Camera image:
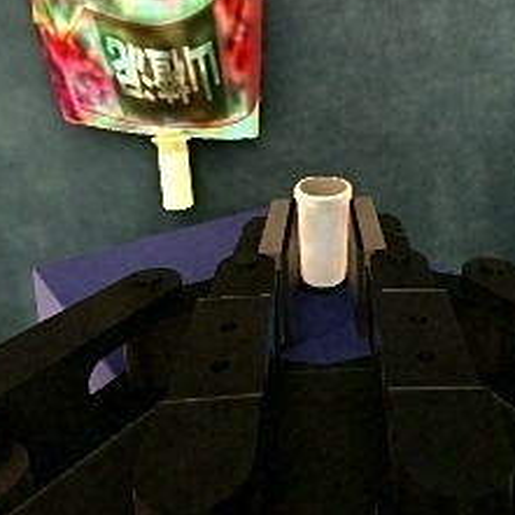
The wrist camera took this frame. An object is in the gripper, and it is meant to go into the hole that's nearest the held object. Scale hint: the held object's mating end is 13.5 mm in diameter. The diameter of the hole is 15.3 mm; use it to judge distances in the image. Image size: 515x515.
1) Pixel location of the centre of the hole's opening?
[322, 282]

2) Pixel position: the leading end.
[323, 275]

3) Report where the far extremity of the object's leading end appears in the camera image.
[323, 263]

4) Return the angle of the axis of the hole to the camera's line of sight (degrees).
64

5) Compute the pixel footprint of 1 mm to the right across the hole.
3.4

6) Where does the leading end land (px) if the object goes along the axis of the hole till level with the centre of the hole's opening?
[324, 290]

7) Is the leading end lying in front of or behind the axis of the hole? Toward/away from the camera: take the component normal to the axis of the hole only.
In front

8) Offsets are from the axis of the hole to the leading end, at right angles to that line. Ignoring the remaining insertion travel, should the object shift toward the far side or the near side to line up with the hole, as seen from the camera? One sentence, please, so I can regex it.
It should shift toward the far side.
